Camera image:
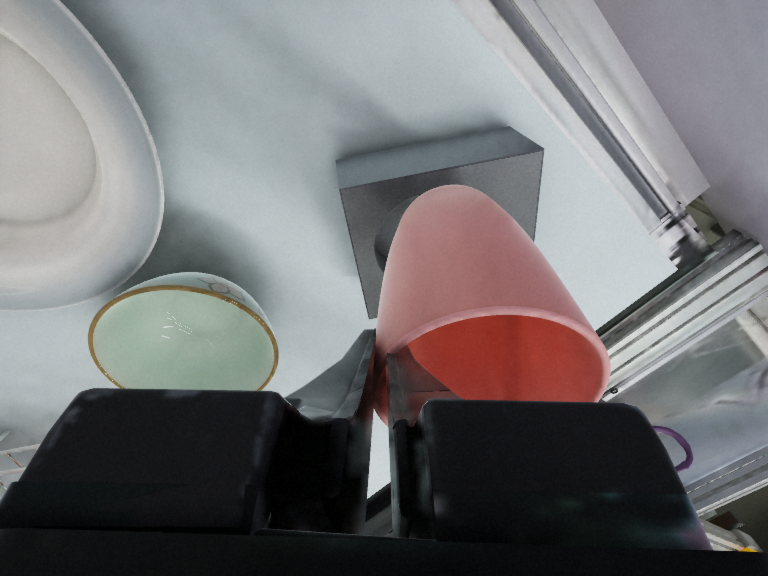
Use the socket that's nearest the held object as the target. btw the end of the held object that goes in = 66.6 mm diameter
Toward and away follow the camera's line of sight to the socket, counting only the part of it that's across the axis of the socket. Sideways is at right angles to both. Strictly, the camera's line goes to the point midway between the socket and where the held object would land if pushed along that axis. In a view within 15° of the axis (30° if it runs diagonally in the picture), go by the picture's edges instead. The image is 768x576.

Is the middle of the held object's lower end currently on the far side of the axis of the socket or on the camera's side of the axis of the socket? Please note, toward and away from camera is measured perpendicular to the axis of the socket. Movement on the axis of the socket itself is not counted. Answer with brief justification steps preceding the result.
Leading end at (448, 229), socket at (428, 244)
Gap along the axis ≈ 34.0 mm
Pushed straight in, it lands at (433, 203)
Its miss has a component of 33.3 px towards the camera
Scale that way ≈ 1.35 px/mm
Offset = 33.3 / 1.35 = 24.7 mm
Final answer: camera's side
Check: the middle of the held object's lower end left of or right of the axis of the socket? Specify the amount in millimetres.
right, 14.6 mm
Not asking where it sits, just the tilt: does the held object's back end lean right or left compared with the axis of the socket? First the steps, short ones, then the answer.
Leading end at (448, 229)
50 mm back along its center line: (461, 288)
If it were straight, that would be at (479, 283)
The difference has a component of 18.3 px left
At about 2.3 px/mm, that's 18.3 / 2.3 = 8.0 mm
Its back end leans asin(8.0 / 50) = 9° that way, so its leading end points right
Final answer: left
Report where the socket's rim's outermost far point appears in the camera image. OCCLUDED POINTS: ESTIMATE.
(448, 281)
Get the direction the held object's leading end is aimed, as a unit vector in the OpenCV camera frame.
[0.01, -0.64, 0.77]
